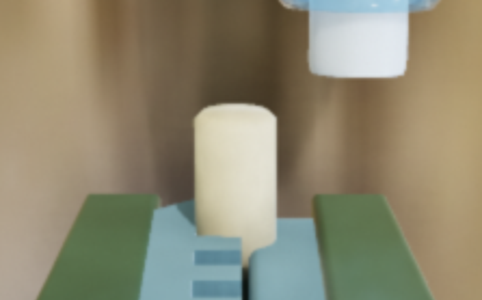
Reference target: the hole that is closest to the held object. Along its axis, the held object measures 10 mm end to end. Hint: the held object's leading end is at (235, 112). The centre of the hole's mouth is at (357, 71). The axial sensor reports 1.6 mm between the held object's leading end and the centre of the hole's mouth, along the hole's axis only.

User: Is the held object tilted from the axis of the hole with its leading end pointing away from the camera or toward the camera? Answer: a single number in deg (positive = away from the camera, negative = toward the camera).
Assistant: -6

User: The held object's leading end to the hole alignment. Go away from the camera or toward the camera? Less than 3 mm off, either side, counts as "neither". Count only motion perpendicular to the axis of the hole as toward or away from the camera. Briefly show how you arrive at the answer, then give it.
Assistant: Leading end at (235, 112), hole at (357, 71)
Gap along the axis ≈ 1.6 mm
Pushed straight in, it lands at (235, 75)
Its miss has a component of 4.8 px toward the camera
Scale that way ≈ 2.77 px/mm
Offset = 4.8 / 2.77 = 1.7 mm
Answer: neither
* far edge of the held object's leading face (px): (236, 102)
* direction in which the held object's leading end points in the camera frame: [0.00, -0.91, -0.41]
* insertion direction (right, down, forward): [0.01, -0.95, -0.31]
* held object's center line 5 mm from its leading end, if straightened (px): (235, 225)
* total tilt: 6 deg
